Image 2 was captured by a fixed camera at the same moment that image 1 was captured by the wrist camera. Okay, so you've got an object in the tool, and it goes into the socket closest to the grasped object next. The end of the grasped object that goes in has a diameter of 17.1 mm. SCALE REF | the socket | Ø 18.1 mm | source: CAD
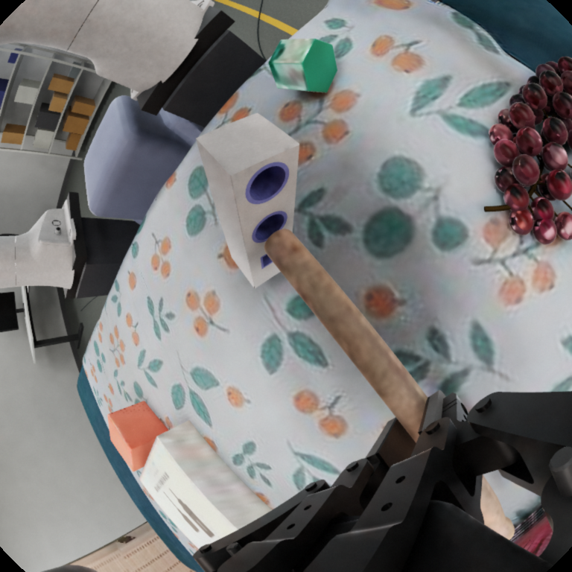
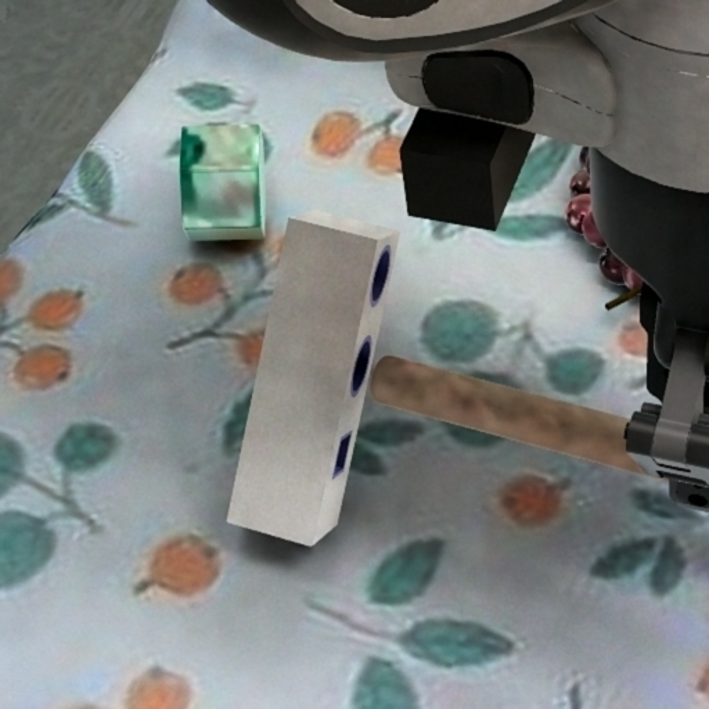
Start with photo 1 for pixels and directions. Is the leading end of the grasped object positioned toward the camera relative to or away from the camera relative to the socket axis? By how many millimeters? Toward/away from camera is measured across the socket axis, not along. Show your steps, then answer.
Photo 1: leading end at (274, 236), socket at (270, 227)
Photo 2: leading end at (372, 376), socket at (361, 366)
Let g be the gap along the axis, d the offset away from photo 1's camera, and s the offset to the right in photo 1
s ≈ -1.6 mm
In photo 1 it looks 5.1 mm out along the axis: 0.88 g + 0.48 d = 5.1
In photo 2 it looks 2.3 mm across the axis (down is positive): 0.84 d - 0.54 s = 2.3
Solving: g = 4.9 mm, d = 1.7 mm
Answer: Away, 1.7 mm

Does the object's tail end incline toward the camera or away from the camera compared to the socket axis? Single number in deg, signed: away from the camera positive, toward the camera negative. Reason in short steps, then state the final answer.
If it were straight, the object would be seen about 63° from end-on
It's seen about 63° from end-on
Its tail end leans 63 - 63 = 0°
Answer: 0

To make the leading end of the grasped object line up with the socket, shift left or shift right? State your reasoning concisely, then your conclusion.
Leading end at (274, 236), socket at (270, 227)
Gap along the axis ≈ 4.9 mm
Pushed straight in, it lands at (268, 230)
Its miss has a component of 3.1 px left
Scale that way ≈ 1.92 px/mm
Offset = 3.1 / 1.92 = 1.6 mm
Answer: Right
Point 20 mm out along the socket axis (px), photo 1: (293, 254)
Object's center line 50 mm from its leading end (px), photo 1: (336, 312)
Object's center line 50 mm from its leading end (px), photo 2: (511, 413)
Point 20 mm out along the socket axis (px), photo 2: (416, 380)
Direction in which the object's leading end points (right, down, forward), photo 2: [-0.94, -0.25, 0.22]
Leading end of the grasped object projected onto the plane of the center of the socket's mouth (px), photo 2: (359, 372)
